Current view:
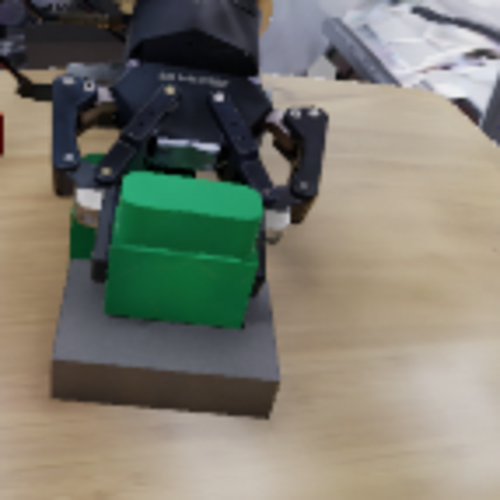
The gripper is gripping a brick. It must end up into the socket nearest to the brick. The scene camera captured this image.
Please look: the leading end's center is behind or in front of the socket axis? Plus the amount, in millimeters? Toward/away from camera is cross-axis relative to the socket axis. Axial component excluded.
Unclear from this view: probably between 11.0 mm in front and 0.0 mm. A closer look or another angle would help.
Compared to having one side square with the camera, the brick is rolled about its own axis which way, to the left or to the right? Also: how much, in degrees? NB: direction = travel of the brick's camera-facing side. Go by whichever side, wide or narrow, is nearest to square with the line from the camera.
right, 6°
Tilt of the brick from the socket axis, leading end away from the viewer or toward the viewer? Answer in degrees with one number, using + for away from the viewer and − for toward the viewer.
0
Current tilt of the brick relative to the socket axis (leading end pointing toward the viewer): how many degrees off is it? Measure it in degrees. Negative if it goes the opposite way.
0
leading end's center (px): (173, 299)
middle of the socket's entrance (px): (175, 299)
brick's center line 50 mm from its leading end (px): (189, 210)
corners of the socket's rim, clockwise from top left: (110, 271), (240, 285), (244, 330), (104, 315)
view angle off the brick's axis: 51°
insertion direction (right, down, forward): [-0.16, 0.68, 0.71]
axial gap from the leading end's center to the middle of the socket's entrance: 3.2 mm
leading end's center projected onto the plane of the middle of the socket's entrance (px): (172, 304)
